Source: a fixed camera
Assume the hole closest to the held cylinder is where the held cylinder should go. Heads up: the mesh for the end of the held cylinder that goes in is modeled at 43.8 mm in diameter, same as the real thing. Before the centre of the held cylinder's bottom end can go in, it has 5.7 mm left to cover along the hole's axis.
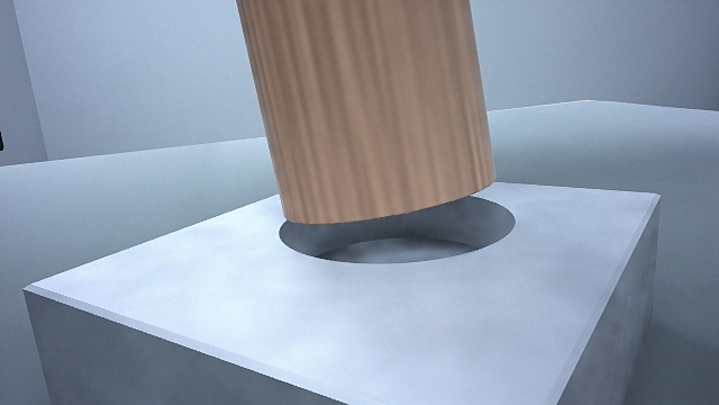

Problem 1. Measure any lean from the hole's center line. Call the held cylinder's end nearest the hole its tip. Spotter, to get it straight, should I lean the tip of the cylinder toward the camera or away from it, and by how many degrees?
Away from the camera, 5°
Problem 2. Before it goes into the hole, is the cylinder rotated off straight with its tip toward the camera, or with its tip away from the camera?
It's rotated with its tip toward the camera.
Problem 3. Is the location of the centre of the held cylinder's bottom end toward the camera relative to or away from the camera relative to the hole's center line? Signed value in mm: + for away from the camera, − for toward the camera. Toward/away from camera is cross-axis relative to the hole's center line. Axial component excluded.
-0.4
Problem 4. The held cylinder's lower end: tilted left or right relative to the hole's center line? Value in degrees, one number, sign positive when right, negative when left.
+7
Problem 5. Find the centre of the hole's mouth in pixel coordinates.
(395, 220)
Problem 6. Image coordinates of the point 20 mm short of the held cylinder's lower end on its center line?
(370, 97)
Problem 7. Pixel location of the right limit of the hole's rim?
(512, 213)
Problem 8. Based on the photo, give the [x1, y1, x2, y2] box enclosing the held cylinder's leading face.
[285, 170, 496, 225]
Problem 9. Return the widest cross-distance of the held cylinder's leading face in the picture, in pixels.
215
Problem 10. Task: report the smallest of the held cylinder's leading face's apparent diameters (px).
38
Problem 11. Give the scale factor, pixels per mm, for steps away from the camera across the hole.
1.4
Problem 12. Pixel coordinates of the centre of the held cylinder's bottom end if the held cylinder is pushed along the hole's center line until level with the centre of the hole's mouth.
(390, 221)
